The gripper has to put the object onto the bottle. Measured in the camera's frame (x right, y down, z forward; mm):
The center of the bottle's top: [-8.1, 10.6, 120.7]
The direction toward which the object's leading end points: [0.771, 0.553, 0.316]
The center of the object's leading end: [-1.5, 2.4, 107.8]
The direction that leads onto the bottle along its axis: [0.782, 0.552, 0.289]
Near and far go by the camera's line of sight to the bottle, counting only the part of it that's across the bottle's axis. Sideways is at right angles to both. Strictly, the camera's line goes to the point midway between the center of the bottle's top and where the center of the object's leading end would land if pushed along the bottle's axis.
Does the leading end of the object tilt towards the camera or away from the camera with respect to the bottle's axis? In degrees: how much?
away, 2°
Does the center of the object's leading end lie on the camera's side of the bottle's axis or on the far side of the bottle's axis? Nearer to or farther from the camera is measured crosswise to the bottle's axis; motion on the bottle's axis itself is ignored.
camera's side
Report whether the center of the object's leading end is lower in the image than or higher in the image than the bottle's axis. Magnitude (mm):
higher, 9.6 mm
